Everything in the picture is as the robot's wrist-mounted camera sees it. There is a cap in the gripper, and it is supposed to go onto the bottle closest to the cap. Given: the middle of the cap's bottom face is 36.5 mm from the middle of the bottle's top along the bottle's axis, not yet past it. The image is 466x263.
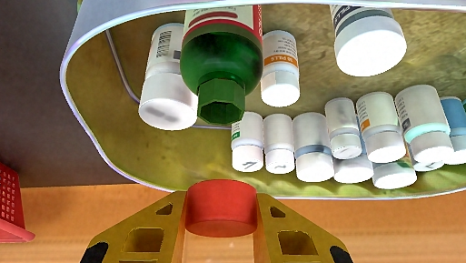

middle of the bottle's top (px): (220, 113)
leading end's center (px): (222, 191)
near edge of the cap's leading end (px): (223, 178)
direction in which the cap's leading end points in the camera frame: [0.00, -0.85, 0.52]
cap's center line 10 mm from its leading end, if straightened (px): (221, 217)
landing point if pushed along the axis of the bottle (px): (224, 113)

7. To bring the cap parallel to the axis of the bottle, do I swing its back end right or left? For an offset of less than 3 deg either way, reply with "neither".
neither

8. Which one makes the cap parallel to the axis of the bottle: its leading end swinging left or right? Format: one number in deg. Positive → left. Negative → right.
-0.2

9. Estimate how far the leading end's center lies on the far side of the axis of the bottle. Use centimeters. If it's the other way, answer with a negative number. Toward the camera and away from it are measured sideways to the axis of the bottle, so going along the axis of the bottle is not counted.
0.0

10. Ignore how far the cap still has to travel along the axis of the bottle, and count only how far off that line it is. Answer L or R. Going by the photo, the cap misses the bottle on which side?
R

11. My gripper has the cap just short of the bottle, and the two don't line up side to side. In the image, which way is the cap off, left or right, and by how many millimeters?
Right, 2 mm
